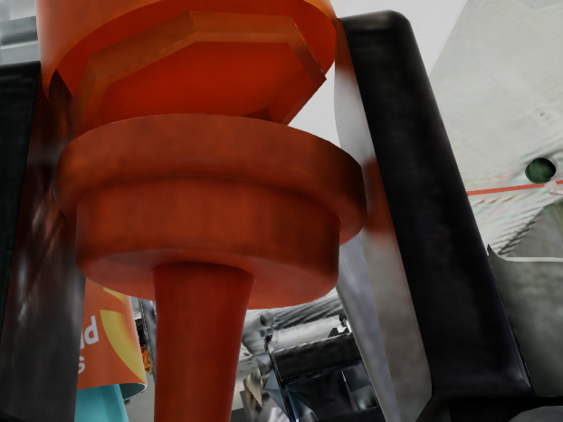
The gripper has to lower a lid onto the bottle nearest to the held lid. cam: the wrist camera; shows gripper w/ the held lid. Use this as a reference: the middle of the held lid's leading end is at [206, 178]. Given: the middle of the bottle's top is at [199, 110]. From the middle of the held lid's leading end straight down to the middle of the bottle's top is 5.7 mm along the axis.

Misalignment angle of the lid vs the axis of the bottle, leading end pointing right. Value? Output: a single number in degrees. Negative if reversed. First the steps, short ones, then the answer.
Leading end at [206, 178]
20 mm back along its center line: [204, 363]
If it were straight, that would be at [259, 358]
The difference has a component of 54.3 px left
At about 9.97 px/mm, that's 54.3 / 9.97 = 5.4 mm
Its tail end leans asin(5.4 / 20) = 16° that way, so its leading end points right
Answer: 16

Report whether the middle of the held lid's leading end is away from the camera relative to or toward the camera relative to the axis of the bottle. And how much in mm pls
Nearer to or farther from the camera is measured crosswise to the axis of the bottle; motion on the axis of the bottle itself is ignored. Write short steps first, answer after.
Leading end at [206, 178], bottle at [199, 110]
Gap along the axis ≈ 5.7 mm
Pushed straight on, it lands at [194, 136]
Its miss has a component of 23.2 px away from the camera
Scale that way ≈ 3.97 px/mm
Offset = 23.2 / 3.97 = 5.8 mm
Answer: 5.8 mm away

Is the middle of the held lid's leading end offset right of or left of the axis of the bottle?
left
